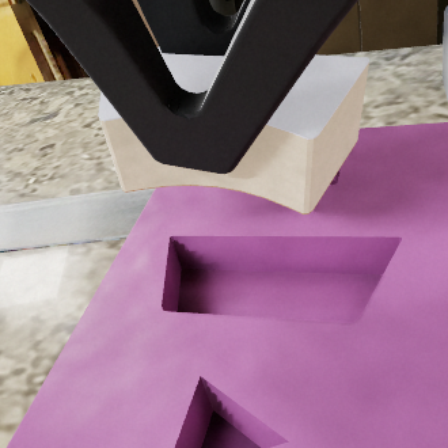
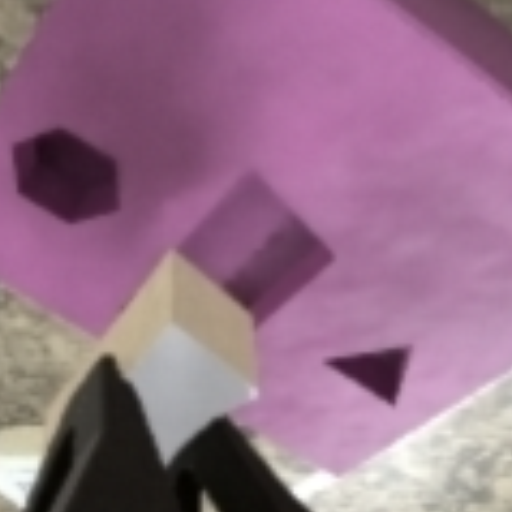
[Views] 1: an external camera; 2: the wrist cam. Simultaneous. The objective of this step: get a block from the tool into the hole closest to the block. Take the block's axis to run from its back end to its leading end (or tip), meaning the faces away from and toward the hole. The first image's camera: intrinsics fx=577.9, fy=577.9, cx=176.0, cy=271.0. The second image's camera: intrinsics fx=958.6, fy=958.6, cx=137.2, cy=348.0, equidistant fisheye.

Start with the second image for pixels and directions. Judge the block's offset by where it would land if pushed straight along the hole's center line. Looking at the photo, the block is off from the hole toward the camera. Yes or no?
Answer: No
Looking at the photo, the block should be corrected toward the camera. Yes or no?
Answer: Yes
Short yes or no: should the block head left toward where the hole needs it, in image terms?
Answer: No
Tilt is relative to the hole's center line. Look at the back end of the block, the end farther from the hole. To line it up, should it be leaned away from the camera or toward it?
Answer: Away
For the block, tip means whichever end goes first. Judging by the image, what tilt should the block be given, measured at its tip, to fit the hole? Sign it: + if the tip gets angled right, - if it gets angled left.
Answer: 13°
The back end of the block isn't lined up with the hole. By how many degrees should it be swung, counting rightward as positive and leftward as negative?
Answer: -13°
